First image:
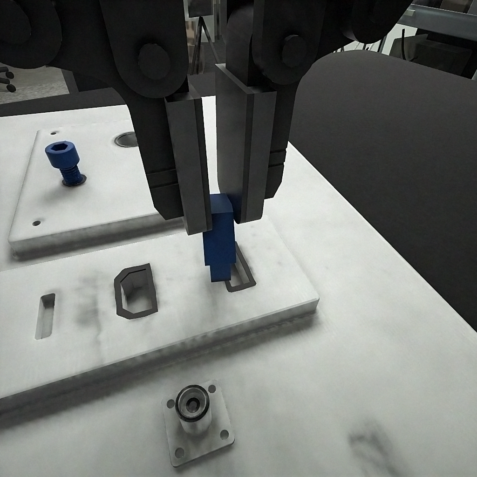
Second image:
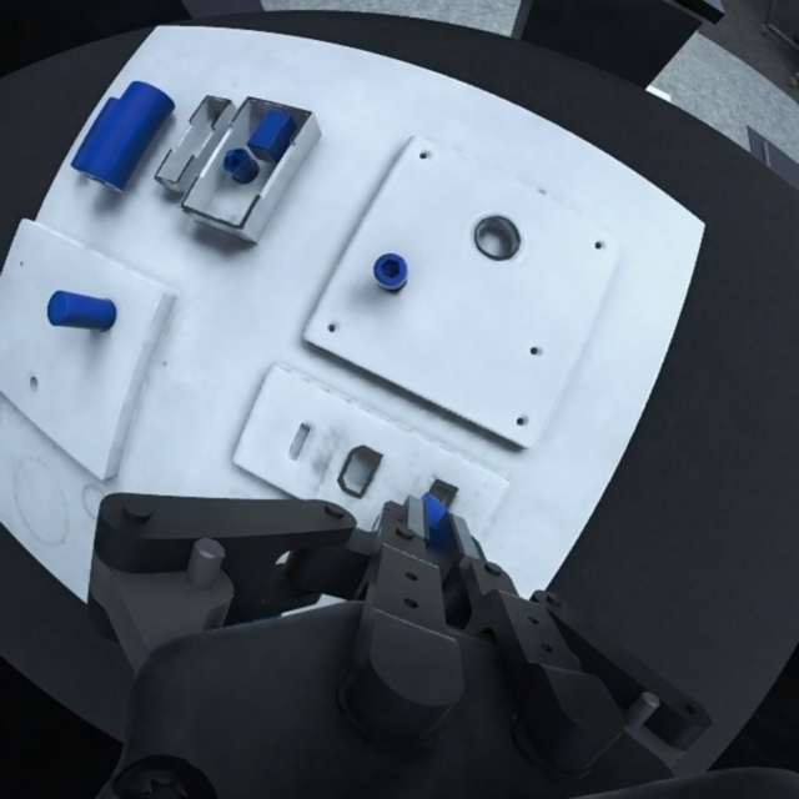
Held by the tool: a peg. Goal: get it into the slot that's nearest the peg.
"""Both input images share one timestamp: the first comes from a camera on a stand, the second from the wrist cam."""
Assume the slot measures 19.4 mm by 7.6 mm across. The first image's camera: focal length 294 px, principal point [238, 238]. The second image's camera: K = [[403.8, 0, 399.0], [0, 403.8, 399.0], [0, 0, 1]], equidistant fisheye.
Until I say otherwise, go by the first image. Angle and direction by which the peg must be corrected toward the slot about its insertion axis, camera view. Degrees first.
12° counterclockwise
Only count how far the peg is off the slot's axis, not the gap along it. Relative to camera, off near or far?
Near
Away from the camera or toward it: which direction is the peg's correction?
Away from the camera.
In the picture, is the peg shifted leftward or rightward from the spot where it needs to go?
It's shifted leftward.
